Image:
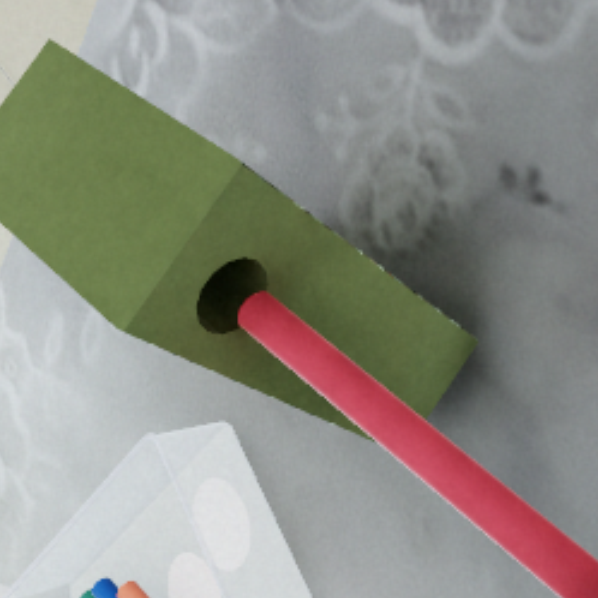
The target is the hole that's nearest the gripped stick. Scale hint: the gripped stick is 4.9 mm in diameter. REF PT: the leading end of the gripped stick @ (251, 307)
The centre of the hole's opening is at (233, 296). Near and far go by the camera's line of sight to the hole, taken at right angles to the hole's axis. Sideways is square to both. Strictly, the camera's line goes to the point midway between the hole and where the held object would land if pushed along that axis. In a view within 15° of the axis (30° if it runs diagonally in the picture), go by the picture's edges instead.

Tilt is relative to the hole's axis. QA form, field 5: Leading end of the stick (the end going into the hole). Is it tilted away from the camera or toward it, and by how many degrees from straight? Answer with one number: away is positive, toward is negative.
-9°

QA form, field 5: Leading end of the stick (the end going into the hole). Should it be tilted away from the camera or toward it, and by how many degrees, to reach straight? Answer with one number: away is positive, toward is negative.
9°

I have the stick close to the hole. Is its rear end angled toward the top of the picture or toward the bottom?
Bottom

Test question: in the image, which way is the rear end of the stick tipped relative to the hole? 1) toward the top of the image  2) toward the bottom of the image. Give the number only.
2

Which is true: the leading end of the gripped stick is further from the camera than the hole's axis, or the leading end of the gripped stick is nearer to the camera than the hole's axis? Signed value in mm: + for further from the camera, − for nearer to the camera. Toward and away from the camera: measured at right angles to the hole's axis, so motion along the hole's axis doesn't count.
+2.9

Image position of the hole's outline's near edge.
(209, 277)

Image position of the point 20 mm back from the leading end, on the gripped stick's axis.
(378, 412)

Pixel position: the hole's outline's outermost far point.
(255, 313)

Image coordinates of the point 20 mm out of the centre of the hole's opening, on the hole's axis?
(351, 388)

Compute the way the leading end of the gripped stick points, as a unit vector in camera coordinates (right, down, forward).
[-0.74, -0.52, 0.43]

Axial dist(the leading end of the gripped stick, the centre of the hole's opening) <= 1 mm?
Yes

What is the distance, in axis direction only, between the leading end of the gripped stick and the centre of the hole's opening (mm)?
0.6

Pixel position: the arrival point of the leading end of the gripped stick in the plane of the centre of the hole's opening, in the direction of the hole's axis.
(248, 304)

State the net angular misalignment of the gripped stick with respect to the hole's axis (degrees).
10
